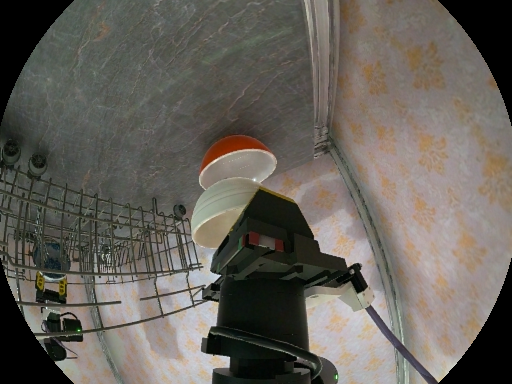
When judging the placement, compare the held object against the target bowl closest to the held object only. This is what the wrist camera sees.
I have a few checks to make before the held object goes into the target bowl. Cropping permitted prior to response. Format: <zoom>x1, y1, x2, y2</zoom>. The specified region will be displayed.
<zoom>130, 110, 300, 280</zoom>
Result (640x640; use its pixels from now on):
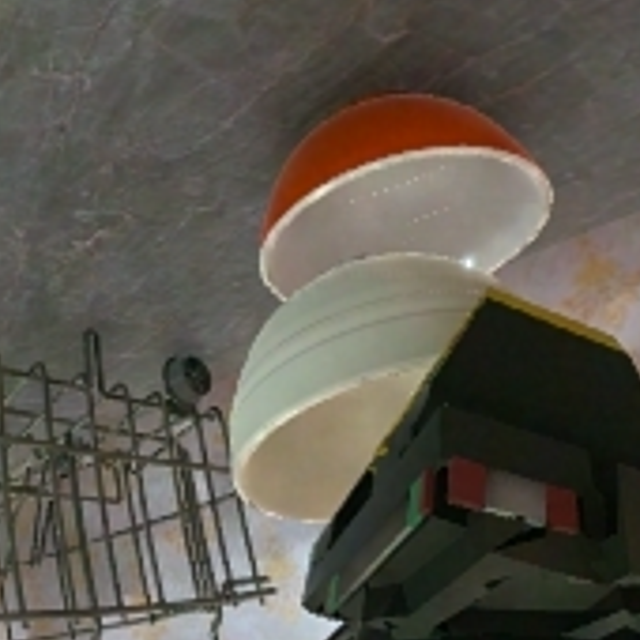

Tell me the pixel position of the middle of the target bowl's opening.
(410, 245)

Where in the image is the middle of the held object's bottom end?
(371, 297)

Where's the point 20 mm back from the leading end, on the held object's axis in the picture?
(383, 343)

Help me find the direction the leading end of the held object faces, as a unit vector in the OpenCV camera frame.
[-0.29, -0.80, 0.53]

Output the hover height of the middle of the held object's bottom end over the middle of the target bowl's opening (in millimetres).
22.2

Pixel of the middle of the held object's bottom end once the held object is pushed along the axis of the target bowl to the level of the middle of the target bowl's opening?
(357, 245)

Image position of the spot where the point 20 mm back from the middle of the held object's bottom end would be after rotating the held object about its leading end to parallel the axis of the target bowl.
(384, 348)

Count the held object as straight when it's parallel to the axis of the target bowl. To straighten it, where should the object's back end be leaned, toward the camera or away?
It should be leaned away from the camera.

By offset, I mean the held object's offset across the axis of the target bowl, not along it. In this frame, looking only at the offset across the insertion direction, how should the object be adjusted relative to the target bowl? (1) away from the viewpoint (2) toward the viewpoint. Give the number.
1

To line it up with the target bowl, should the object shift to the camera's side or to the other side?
the other side
